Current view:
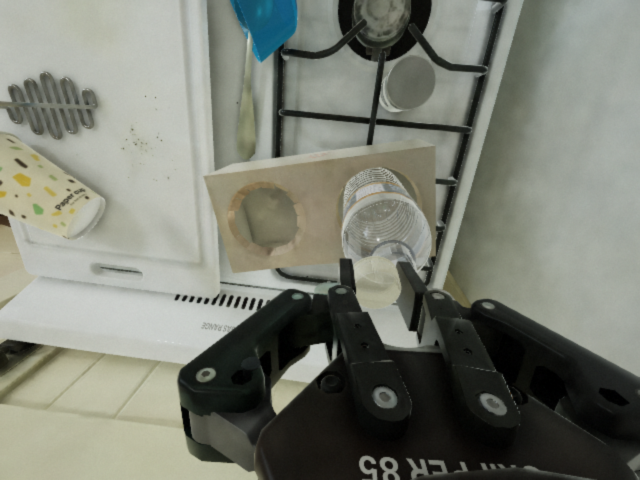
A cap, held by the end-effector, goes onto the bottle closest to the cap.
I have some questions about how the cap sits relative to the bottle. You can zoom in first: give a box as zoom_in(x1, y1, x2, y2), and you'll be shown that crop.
zoom_in(310, 220, 430, 340)
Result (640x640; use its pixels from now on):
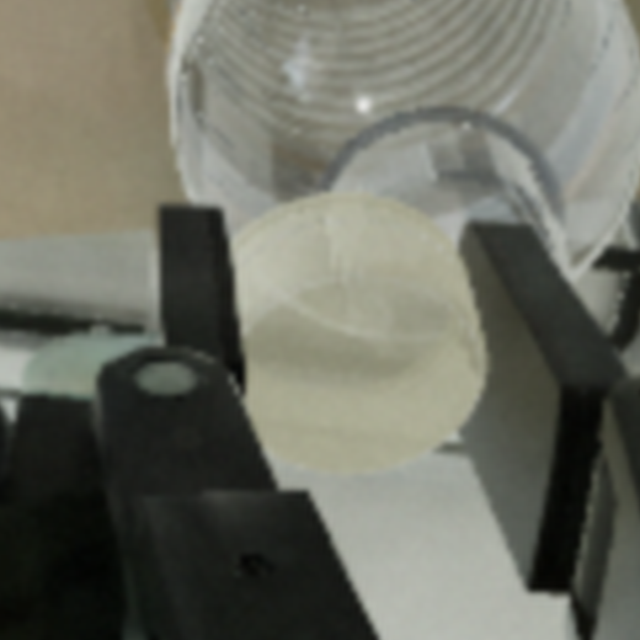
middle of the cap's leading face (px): (337, 300)
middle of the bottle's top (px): (449, 268)
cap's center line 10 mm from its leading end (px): (349, 359)
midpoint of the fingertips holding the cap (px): (330, 295)
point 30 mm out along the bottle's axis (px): (495, 426)
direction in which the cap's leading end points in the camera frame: [0.04, -0.49, 0.87]
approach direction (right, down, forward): [0.10, -0.38, 0.92]
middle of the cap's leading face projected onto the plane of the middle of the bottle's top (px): (335, 283)
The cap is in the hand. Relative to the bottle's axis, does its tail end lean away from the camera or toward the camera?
away
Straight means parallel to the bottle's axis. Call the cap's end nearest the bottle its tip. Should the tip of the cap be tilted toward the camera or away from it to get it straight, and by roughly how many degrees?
Away from the camera, 8°
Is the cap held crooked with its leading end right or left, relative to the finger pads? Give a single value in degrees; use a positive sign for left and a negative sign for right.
0
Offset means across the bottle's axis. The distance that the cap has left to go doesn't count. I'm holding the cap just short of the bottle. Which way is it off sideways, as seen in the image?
Left.
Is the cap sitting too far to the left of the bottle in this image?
Yes
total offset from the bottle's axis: 12.3 mm
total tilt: 8°
